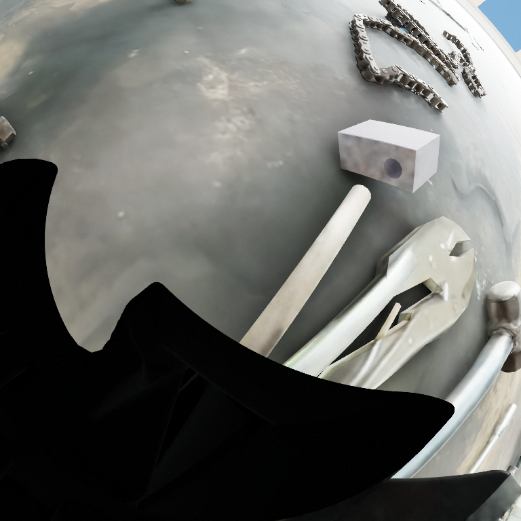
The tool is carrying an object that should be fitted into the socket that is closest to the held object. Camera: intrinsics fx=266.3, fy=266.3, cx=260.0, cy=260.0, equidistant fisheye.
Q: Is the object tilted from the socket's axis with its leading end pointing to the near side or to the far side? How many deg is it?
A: 4° to the far side
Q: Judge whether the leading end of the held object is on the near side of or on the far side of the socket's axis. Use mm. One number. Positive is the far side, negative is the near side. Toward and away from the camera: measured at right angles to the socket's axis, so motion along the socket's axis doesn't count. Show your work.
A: Leading end at [362, 192], socket at [392, 168]
Gap along the axis ≈ 25.6 mm
Pushed straight in, it lands at [389, 173]
Its miss has a component of 6.0 px to the far side
Scale that way ≈ 1.46 px/mm
Offset = 6.0 / 1.46 = 4.1 mm
=> +4.1
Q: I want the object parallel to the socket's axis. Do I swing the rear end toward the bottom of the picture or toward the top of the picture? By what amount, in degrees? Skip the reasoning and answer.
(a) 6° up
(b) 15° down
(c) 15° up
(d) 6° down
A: c
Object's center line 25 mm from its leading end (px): [339, 226]
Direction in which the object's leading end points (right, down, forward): [0.59, -0.71, 0.38]
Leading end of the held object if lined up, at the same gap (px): [365, 186]
